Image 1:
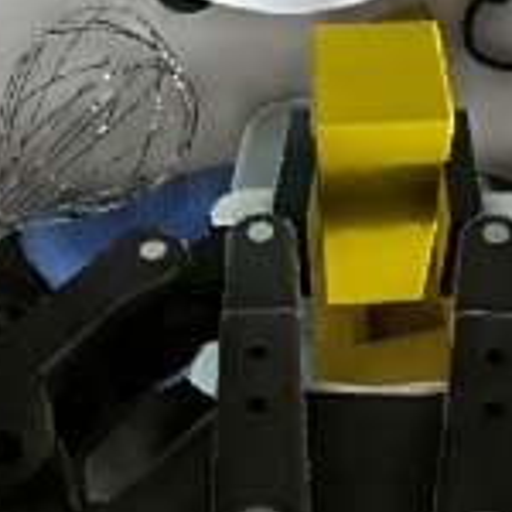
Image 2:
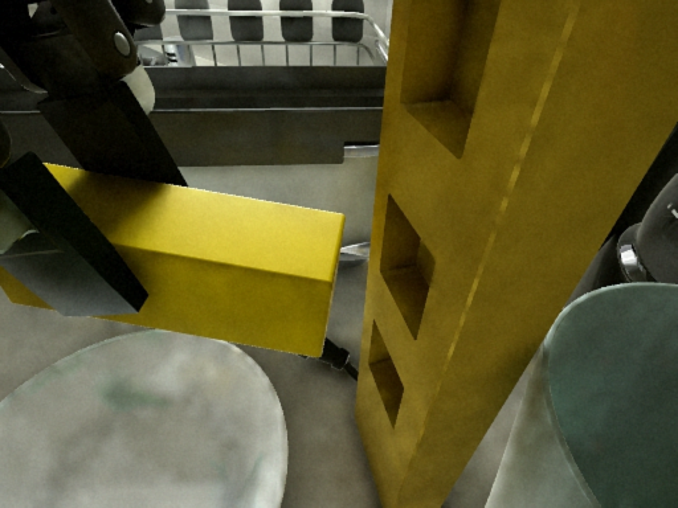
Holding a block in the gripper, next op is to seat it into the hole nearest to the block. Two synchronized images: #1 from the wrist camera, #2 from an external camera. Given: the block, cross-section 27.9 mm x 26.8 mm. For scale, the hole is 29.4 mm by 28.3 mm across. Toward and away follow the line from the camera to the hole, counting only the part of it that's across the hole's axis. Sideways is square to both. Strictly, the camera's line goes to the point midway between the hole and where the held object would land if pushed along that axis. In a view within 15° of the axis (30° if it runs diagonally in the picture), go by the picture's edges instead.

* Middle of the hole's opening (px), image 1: x=394, y=294
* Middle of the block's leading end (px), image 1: x=370, y=259
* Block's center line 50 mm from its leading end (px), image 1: x=375, y=162
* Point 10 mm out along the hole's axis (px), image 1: x=383, y=279
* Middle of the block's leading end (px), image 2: x=334, y=285
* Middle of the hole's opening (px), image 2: x=402, y=266
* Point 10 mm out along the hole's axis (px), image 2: x=366, y=273
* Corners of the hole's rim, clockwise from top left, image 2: x=388, y=191, x=436, y=260, x=415, y=342, x=379, y=270
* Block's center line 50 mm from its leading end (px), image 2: x=145, y=252
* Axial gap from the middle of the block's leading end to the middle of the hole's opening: 18.8 mm
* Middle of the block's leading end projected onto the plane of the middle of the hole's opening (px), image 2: x=401, y=273
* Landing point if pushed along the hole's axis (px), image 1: x=393, y=288

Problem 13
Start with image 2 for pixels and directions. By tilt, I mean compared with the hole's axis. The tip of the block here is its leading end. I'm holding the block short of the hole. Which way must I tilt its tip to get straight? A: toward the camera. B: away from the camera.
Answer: B

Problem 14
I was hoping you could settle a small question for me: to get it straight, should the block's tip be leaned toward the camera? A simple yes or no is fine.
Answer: No

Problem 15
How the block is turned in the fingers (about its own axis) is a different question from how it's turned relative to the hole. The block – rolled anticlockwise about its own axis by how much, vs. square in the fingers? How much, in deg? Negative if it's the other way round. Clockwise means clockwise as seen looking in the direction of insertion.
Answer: 5

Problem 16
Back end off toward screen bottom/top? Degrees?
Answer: Toward screen top, 20°

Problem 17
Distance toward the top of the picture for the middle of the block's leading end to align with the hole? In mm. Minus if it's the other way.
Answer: 1.6

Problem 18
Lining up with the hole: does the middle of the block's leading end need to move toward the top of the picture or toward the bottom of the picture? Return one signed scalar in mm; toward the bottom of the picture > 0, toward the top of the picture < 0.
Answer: -1.6

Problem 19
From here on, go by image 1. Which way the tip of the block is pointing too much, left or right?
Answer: It points too much to the left.

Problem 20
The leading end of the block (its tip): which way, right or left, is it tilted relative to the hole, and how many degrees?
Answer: Left, 17°
